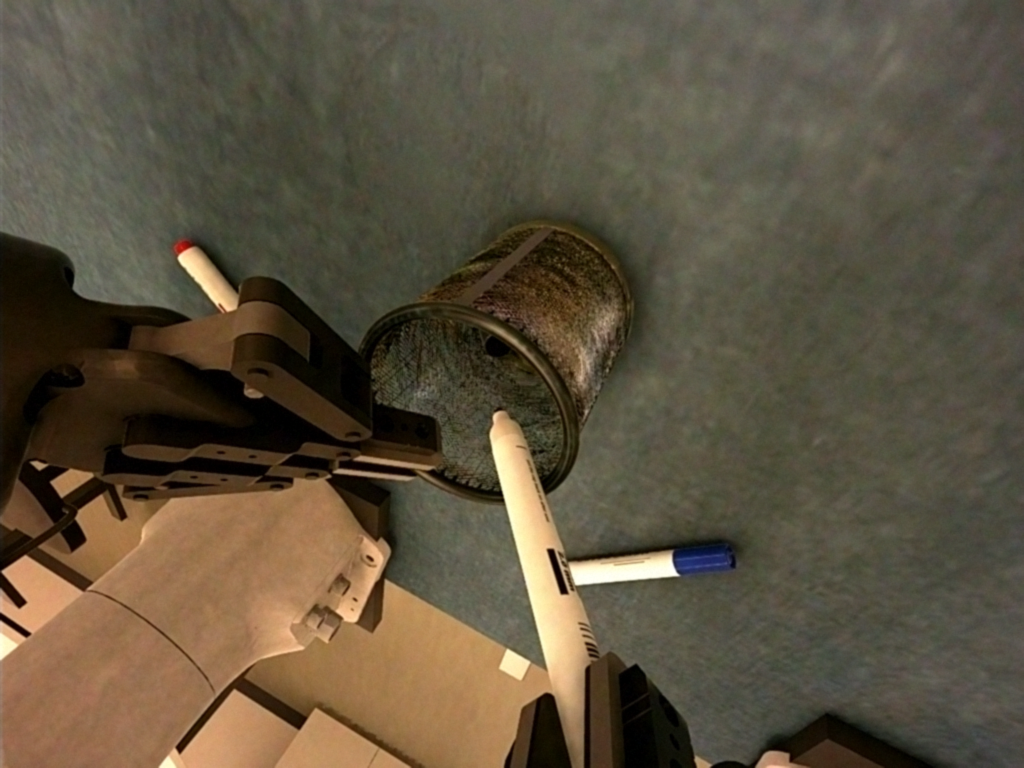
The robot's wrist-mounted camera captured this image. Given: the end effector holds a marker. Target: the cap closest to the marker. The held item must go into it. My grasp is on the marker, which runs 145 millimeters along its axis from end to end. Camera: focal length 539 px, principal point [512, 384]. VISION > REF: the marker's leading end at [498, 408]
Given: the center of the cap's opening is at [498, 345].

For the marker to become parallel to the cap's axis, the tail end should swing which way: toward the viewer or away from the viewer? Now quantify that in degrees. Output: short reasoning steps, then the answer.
Leading end at [498, 408]
50 mm back along its center line: [522, 490]
If it were straight, that would be at [520, 492]
The difference has a component of 1.9 px toward the viewer
At about 1.97 px/mm, that's 1.9 / 1.97 = 1.0 mm
Its tail end leans asin(1.0 / 50) = 1° that way, so its leading end points away from the viewer
=> 1 deg away
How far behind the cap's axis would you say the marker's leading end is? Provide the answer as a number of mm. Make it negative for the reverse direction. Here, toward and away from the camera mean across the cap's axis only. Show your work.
Leading end at [498, 408], cap at [498, 345]
Gap along the axis ≈ 34.2 mm
Pushed straight in, it lands at [487, 366]
Its miss has a component of 16.9 px away from the viewer
Scale that way ≈ 1.78 px/mm
Offset = 16.9 / 1.78 = 9.5 mm
=> +9.5
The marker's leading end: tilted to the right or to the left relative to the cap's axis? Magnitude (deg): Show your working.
Leading end at [498, 408]
50 mm back along its center line: [522, 490]
If it were straight, that would be at [520, 492]
The difference has a component of 2.6 px to the right
At about 2.83 px/mm, that's 2.6 / 2.83 = 0.9 mm
Its tail end leans asin(0.9 / 50) = 1° that way, so its leading end points to the left
=> 1 deg left
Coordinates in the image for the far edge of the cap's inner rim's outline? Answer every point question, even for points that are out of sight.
[502, 356]
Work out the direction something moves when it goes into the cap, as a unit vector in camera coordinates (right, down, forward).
[-0.18, -0.56, 0.81]
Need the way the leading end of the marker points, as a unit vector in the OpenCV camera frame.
[-0.19, -0.54, 0.82]
